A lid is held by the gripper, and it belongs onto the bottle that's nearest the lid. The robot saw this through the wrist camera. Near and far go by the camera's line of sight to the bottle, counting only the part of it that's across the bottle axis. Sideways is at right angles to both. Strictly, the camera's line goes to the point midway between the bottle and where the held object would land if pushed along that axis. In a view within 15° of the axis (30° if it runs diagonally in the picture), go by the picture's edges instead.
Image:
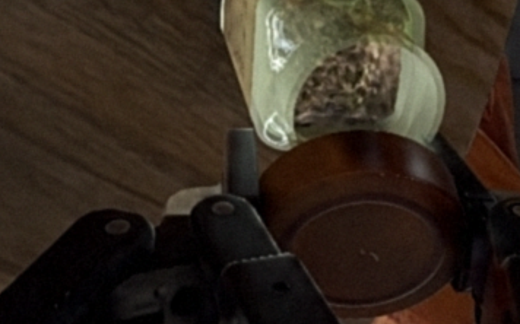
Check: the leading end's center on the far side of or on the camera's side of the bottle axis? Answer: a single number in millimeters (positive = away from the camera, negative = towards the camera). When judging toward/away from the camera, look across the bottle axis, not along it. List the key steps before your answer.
Leading end at (352, 208), bottle at (366, 112)
Gap along the axis ≈ 13.7 mm
Pushed straight on, it lands at (335, 173)
Its miss has a component of 37.7 px away from the camera
Scale that way ≈ 3.58 px/mm
Offset = 37.7 / 3.58 = 10.5 mm
So: 10.5

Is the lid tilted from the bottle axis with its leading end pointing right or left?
right

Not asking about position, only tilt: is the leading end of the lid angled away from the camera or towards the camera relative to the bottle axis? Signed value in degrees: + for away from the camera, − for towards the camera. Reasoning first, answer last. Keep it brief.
Leading end at (352, 208)
10 mm back along its center line: (360, 245)
If it were straight, that would be at (367, 237)
The difference has a component of 4.1 px away from the camera
At about 3.84 px/mm, that's 4.1 / 3.84 = 1.1 mm
Its rear end leans asin(1.1 / 10) = 6° that way, so its leading end points towards the camera
So: -6
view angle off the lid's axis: 48°
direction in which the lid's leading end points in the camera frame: [-0.04, -0.53, 0.85]
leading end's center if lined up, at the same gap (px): (387, 142)
